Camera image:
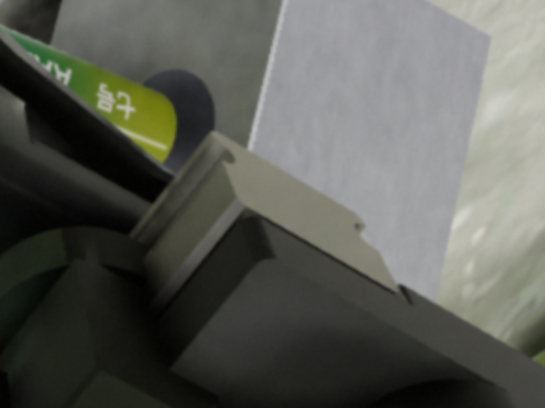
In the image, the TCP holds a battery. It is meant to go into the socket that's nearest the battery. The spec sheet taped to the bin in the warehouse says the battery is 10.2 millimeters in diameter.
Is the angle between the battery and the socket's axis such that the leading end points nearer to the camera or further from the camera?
Nearer
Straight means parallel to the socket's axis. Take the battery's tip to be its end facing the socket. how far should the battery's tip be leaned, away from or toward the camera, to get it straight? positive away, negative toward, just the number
+9°
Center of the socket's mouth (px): (167, 126)
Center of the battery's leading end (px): (147, 135)
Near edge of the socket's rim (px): (211, 141)
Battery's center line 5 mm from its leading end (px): (115, 123)
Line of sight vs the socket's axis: 40°
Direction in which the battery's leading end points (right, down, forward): [0.76, 0.37, 0.54]
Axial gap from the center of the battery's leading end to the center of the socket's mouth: 2.7 mm
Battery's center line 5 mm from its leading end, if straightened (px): (120, 126)
